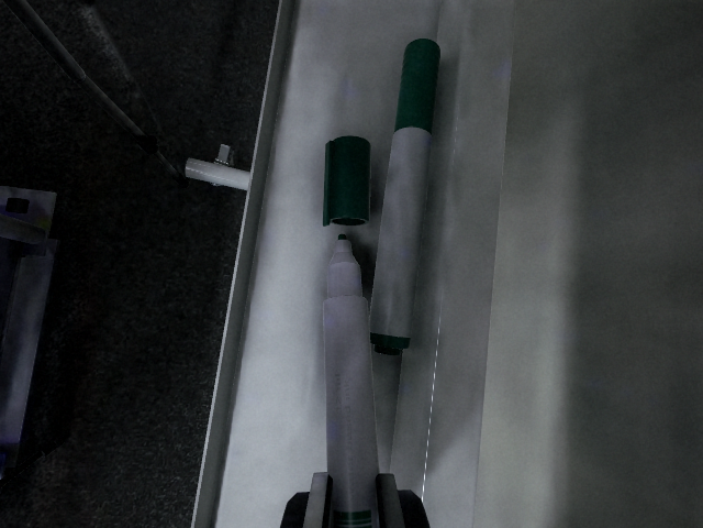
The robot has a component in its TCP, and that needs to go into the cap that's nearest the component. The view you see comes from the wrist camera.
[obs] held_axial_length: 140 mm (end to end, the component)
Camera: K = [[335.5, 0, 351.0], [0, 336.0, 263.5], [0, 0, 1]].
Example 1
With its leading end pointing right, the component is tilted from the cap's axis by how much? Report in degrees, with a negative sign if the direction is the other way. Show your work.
Leading end at [341, 234]
50 mm back along its center line: [347, 354]
If it were straight, that would be at [338, 353]
The difference has a component of 9.4 px right
At about 2.55 px/mm, that's 9.4 / 2.55 = 3.7 mm
Its tail end leans asin(3.7 / 50) = 4° that way, so its leading end points left
Final answer: -4
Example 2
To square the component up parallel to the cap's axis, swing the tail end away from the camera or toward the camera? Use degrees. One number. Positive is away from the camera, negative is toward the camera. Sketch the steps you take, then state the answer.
If it were straight, the component would be seen about 80° from end-on
It's seen about 61° from end-on
Its tail end leans 80 - 61 = 19° toward the camera, so its leading end points away from the camera
Final answer: 19
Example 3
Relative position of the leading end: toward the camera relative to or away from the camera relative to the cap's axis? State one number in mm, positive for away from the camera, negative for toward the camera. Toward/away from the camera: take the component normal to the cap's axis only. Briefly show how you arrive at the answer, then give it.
Leading end at [341, 234], cap at [348, 221]
Gap along the axis ≈ 4.7 mm
Pushed straight in, it lands at [342, 223]
Its miss has a component of 2.1 px away from the camera
Scale that way ≈ 0.48 px/mm
Offset = 2.1 / 0.48 = 4.4 mm
Final answer: 4.4
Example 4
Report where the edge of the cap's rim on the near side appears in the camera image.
[348, 218]
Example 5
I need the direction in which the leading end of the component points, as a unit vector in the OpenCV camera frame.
[-0.05, -0.91, 0.40]
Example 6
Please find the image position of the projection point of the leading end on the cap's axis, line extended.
[348, 232]
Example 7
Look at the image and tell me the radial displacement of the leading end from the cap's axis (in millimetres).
5.1
